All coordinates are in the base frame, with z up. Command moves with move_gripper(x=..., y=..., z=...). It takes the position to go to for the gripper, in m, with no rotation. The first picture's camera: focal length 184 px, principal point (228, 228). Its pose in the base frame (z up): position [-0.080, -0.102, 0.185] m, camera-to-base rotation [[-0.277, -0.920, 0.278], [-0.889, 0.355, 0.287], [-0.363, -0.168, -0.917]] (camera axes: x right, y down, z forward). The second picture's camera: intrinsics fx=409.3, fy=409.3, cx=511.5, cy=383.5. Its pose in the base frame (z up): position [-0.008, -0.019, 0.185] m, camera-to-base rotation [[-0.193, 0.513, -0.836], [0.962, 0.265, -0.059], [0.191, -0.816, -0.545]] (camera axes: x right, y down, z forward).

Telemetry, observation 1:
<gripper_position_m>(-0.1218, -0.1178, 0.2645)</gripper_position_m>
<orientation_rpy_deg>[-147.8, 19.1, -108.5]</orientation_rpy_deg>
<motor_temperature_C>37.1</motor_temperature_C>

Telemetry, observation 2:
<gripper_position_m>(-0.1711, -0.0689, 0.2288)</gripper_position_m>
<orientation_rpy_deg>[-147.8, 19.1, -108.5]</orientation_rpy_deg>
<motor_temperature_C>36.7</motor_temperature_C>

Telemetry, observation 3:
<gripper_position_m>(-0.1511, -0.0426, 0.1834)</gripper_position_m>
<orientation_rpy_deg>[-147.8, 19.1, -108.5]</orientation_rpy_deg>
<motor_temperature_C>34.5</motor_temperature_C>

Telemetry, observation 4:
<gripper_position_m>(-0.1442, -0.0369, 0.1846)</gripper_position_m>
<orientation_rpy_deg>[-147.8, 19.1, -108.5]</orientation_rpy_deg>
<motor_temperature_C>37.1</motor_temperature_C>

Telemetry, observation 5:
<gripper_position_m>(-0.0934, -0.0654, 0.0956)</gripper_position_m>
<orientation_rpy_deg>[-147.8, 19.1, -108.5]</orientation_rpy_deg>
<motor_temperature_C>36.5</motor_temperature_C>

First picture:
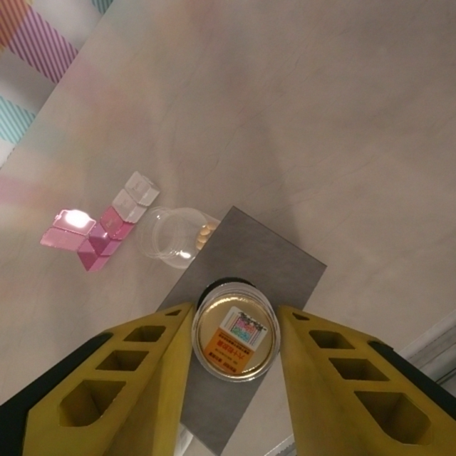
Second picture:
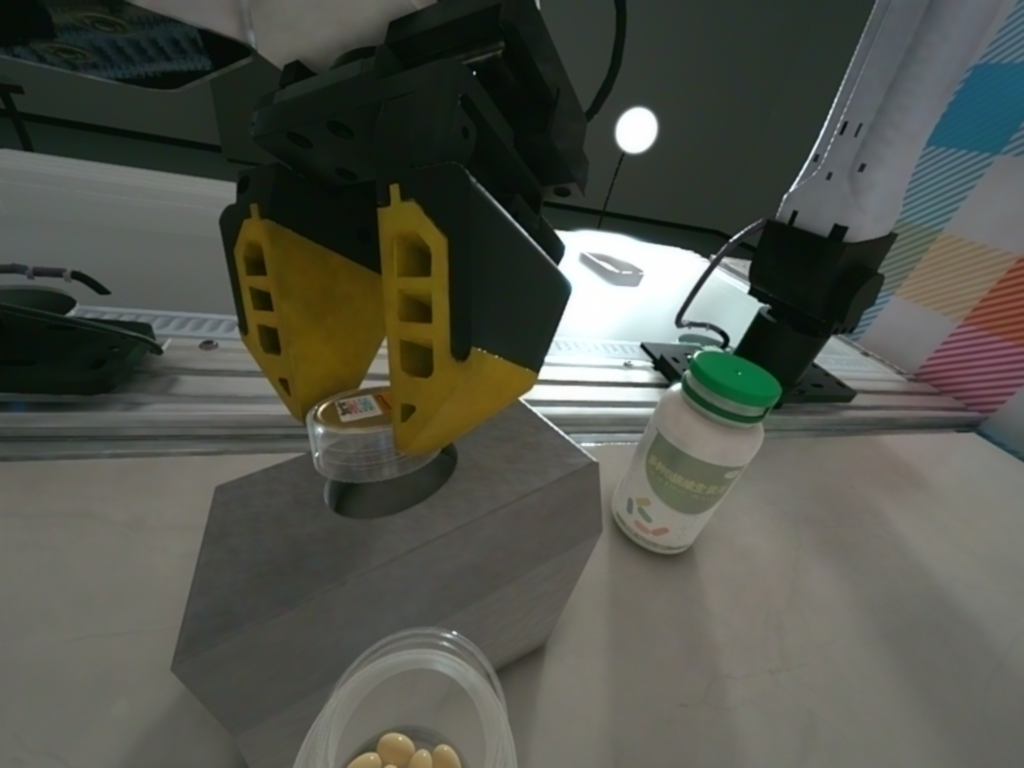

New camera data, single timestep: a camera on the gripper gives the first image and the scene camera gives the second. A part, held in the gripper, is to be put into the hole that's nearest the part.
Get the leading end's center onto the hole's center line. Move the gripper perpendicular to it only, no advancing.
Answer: move_gripper(x=-0.0925, y=-0.0633, z=0.0964)
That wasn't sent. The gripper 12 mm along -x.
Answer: move_gripper(x=-0.1054, y=-0.0654, z=0.0956)
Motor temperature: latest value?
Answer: 36.5 C
